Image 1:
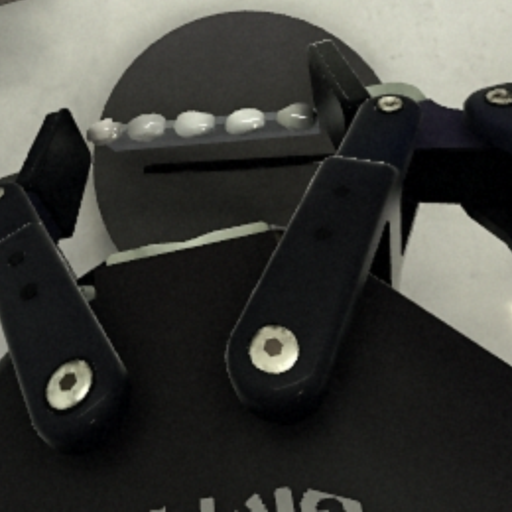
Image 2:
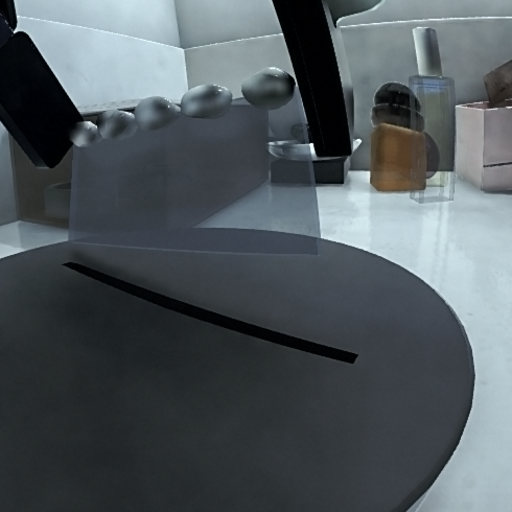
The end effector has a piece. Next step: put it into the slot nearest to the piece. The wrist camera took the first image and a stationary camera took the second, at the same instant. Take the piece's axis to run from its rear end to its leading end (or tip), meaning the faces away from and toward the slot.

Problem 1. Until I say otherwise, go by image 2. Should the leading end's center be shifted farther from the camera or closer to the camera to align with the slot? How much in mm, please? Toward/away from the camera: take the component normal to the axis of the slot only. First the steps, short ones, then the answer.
Leading end at [162, 250], slot at [171, 303]
Gap along the axis ≈ 6.6 mm
Pushed straight in, it lands at [163, 277]
Its miss has a component of 27.0 px farther from the camera
Scale that way ≈ 1.85 px/mm
Offset = 27.0 / 1.85 = 14.6 mm
Answer: closer, 14.6 mm
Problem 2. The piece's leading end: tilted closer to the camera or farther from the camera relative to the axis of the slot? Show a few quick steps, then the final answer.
If it were straight, the piece would be seen about 71° from end-on
It's seen about 82° from end-on
Its rear end leans 82 - 71 = 11° farther from the camera, so its leading end points closer to the camera
Answer: closer
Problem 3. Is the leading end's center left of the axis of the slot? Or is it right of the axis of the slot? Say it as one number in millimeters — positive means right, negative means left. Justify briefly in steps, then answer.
Leading end at [162, 250], slot at [171, 303]
Gap along the axis ≈ 6.6 mm
Pushed straight in, it lands at [163, 277]
Its miss has a component of 7.1 px left
Scale that way ≈ 4.53 px/mm
Offset = 7.1 / 4.53 = 1.6 mm
Answer: -1.6
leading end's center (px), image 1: [212, 140]
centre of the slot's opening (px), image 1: [243, 164]
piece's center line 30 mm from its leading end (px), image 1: [192, 124]
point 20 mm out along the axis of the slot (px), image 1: [244, 166]
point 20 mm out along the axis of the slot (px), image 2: [168, 208]
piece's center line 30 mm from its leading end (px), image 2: [155, 122]
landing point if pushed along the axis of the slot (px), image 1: [213, 140]
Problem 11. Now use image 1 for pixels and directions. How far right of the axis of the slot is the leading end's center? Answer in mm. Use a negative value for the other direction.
-11.6
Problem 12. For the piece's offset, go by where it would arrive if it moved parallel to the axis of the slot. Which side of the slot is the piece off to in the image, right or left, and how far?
Left, 11.6 mm
